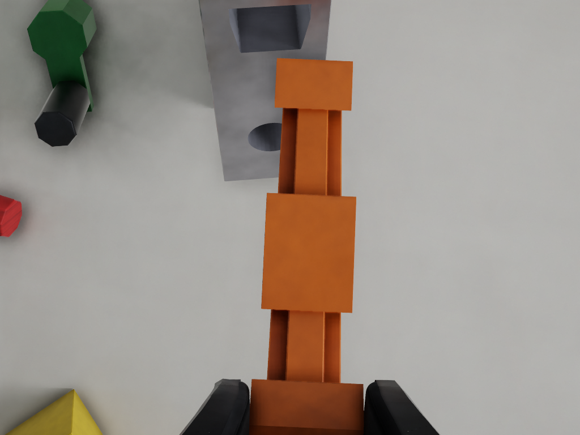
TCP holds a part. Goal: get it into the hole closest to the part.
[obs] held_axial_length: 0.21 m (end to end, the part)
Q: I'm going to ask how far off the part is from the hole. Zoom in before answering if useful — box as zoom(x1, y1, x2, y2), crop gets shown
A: zoom(110, 0, 460, 350)
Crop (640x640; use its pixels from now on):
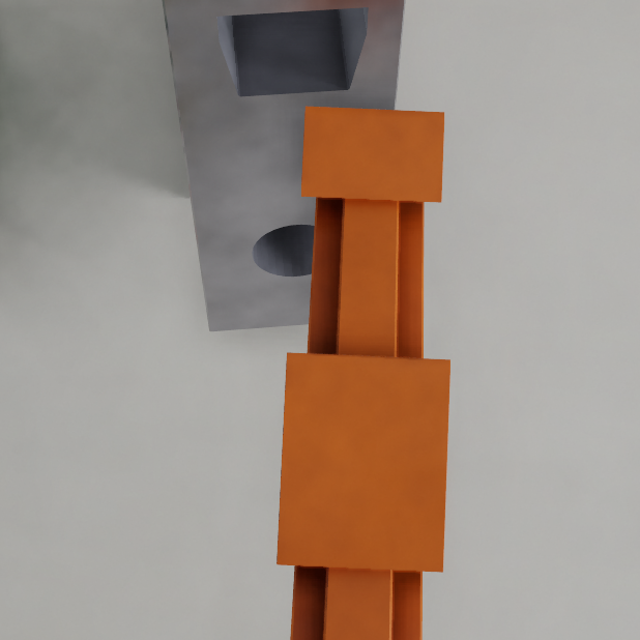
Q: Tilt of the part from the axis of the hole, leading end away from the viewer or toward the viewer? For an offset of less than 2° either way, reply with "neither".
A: neither
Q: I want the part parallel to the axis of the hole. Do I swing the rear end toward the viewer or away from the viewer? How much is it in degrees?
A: Away, 1°
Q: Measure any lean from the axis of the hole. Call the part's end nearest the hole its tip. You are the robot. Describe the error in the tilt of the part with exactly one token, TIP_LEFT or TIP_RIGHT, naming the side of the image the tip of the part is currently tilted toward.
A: TIP_RIGHT
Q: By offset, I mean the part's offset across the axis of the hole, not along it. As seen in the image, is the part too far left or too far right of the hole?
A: Too far right
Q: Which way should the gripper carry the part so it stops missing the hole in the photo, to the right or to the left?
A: It should carry it to the left.
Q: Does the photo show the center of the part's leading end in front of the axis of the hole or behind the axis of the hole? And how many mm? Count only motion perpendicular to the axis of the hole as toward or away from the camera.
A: Behind, 7.4 mm
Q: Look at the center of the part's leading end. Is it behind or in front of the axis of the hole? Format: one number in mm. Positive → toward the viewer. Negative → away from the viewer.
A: -7.4
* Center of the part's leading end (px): (372, 143)
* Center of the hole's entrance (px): (293, 54)
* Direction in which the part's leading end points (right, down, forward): [0.04, -0.88, 0.47]
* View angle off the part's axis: 50°
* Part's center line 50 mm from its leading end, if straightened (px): (416, 444)
